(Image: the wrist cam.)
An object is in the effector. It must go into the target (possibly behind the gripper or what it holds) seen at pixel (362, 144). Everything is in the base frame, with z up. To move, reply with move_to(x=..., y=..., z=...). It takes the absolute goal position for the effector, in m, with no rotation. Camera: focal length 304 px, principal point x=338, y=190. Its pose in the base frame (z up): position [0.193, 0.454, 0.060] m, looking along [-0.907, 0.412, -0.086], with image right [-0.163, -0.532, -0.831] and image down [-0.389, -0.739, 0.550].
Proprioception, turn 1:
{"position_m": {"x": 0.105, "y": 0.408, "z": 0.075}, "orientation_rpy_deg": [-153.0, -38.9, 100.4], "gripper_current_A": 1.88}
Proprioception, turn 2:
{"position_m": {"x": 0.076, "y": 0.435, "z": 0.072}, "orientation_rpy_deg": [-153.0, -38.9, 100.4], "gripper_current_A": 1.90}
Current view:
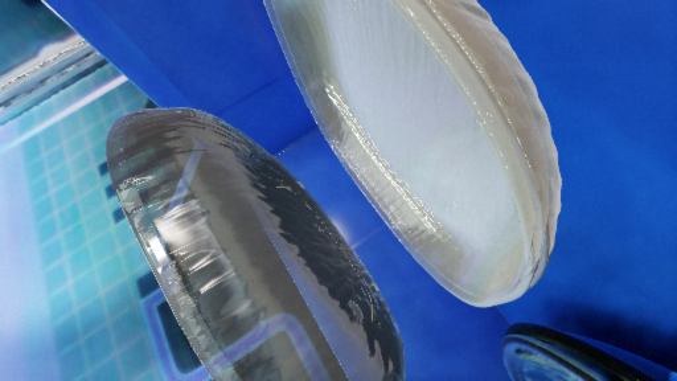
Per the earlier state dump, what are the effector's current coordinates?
{"x": 0.076, "y": 0.435, "z": 0.072}
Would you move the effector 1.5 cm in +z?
move_to(x=0.076, y=0.435, z=0.087)
